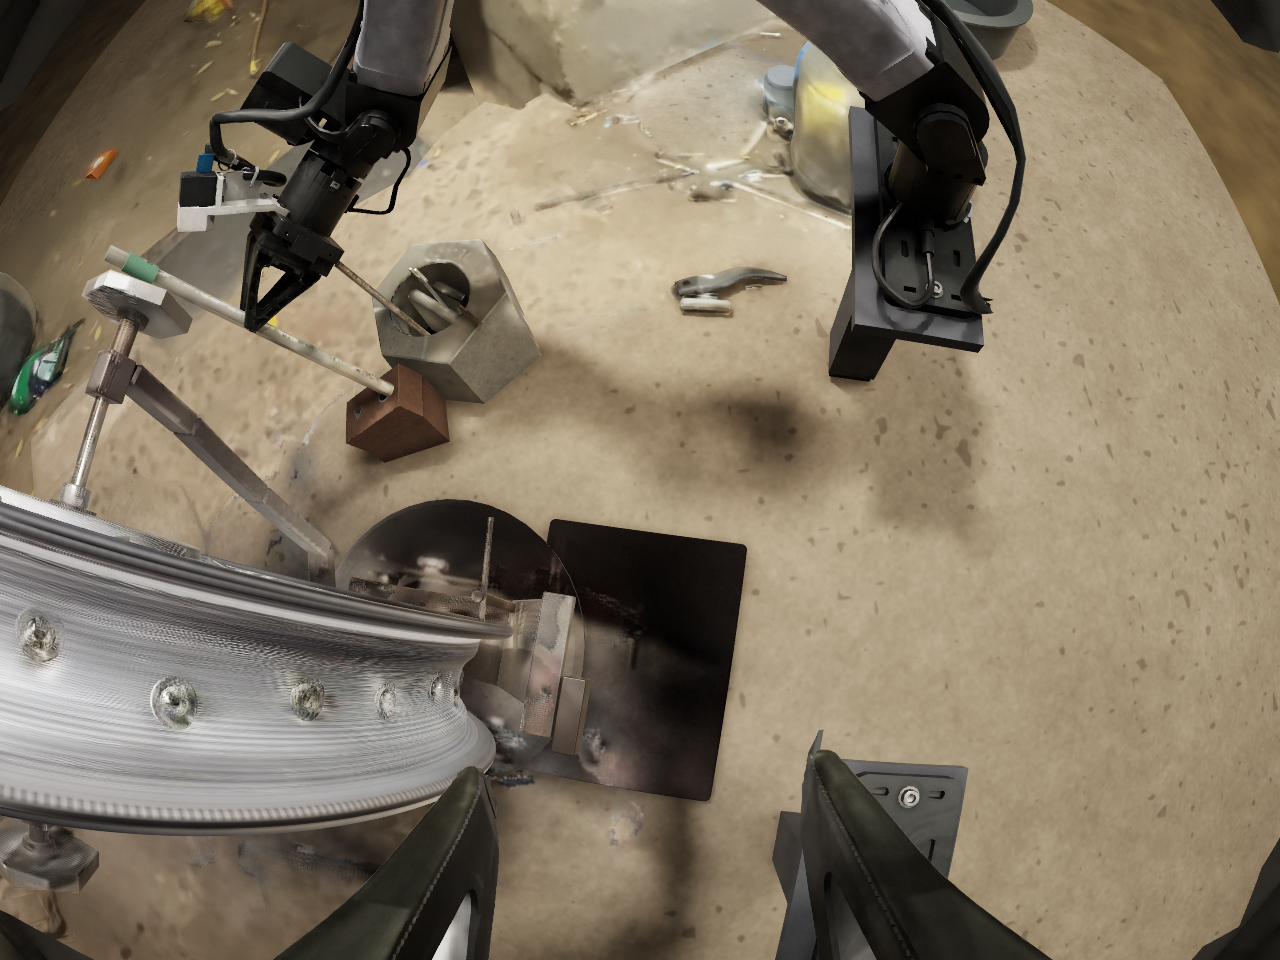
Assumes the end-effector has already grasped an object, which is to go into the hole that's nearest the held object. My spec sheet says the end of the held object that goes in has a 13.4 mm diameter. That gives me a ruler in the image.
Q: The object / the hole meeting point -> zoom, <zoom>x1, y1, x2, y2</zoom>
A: <zoom>340, 340, 440, 440</zoom>
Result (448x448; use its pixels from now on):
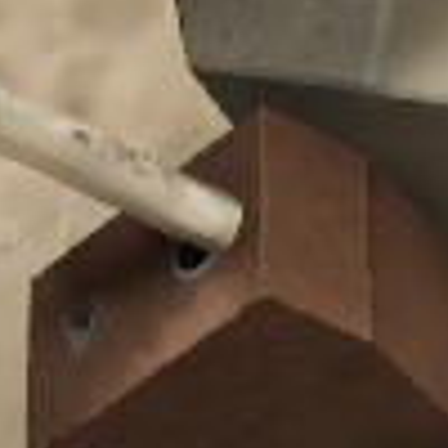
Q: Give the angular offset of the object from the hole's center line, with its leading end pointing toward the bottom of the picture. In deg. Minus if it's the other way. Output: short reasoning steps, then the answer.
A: Leading end at (222, 226)
50 mm back along its center line: (49, 141)
If it were straight, that would be at (48, 144)
The difference has a component of 3.1 px toward the top of the picture
At about 4.68 px/mm, that's 3.1 / 4.68 = 0.7 mm
Its rear end leans asin(0.7 / 50) = 1° that way, so its leading end points toward the bottom of the picture
So: 1
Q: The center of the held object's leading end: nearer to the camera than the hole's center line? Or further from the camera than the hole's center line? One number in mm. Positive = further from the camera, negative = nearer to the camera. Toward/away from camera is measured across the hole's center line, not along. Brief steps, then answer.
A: Leading end at (222, 226), hole at (198, 237)
Gap along the axis ≈ 1.0 mm
Pushed straight in, it lands at (226, 227)
Its miss has a component of 21.1 px nearer to the camera
Scale that way ≈ 2.26 px/mm
Offset = 21.1 / 2.26 = 9.3 mm
So: -9.3
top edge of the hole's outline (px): (213, 204)
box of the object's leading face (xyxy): [204, 198, 241, 254]
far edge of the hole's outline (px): (181, 230)
